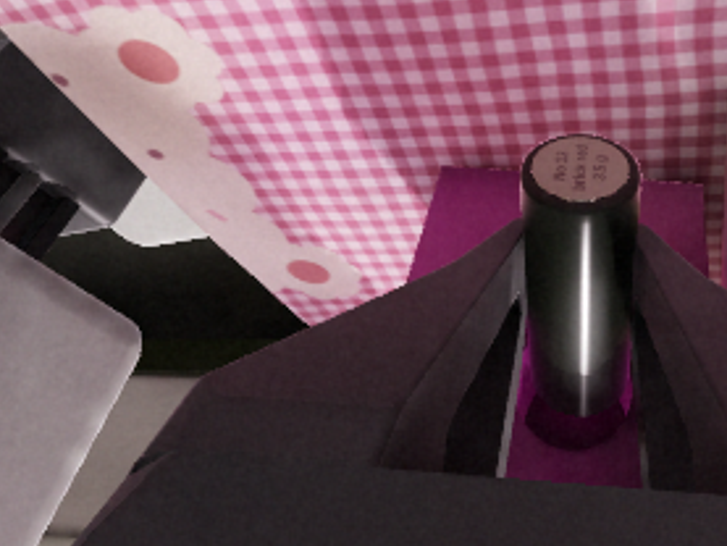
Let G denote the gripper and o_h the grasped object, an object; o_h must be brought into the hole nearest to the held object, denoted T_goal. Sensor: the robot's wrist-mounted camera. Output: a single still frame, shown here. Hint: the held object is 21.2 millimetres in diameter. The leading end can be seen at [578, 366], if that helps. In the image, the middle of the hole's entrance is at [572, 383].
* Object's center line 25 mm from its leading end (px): [579, 282]
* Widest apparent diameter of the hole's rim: 127 px
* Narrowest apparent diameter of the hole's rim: 117 px
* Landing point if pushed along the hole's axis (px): [579, 383]
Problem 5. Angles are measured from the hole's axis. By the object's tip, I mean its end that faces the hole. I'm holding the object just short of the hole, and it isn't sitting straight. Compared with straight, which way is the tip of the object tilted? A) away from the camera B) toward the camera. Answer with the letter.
B
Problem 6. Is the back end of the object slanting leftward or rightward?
It slants rightward.
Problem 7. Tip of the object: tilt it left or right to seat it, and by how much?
Right by 2°
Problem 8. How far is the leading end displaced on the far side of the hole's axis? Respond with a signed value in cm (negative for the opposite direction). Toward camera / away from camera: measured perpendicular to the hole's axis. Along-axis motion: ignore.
-0.02
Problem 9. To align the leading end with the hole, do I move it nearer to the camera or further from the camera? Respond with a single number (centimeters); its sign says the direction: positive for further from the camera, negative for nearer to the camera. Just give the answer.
0.02
